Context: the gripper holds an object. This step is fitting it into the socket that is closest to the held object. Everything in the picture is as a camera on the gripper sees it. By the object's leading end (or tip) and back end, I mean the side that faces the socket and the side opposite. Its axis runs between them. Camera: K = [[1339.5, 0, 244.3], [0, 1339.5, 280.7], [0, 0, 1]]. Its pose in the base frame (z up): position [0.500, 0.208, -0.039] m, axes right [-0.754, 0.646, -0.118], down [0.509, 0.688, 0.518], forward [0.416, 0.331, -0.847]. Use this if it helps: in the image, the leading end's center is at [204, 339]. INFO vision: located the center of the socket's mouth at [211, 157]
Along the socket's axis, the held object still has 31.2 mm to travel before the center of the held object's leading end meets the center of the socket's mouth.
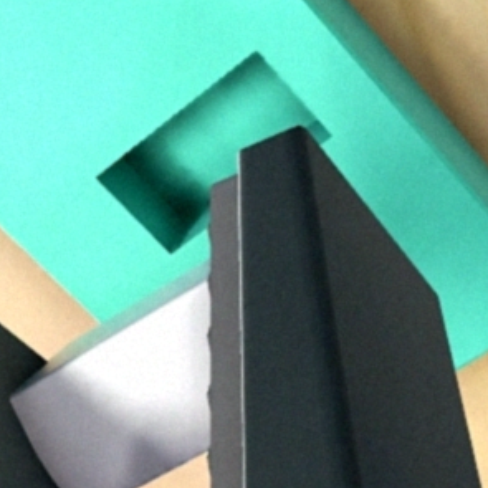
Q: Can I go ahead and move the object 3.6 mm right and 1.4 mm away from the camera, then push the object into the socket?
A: Not yet. That move goes the wrong way. Tilt the object's back end 13 deg right and 10 deg away from the camera, pivoting on its leading end. Twist it 4 deg counterclockwise, as seen from its back end. Shift the object 3.6 mm left and 1.4 mm away from the camera. Then guide it straight in.

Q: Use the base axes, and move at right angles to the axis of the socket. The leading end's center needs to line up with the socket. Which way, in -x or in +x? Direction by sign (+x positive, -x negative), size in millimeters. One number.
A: 3.2

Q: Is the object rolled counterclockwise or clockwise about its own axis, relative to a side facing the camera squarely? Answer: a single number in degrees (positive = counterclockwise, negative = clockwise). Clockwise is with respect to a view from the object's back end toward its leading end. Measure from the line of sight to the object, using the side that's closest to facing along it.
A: -15

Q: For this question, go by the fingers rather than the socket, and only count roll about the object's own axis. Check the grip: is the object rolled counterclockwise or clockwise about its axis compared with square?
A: Counterclockwise

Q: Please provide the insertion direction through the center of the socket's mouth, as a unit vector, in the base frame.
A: [0.00, 0.00, -1.00]

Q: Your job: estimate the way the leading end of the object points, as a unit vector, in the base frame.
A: [0.01, 0.28, -0.96]
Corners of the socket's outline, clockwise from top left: [95, 177], [256, 50], [332, 136], [170, 254]
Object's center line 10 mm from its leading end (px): [157, 389]
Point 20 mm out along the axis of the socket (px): [177, 264]
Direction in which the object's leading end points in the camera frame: [0.29, -0.30, 0.91]
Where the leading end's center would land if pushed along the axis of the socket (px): [252, 155]
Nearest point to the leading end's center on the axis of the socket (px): [153, 340]
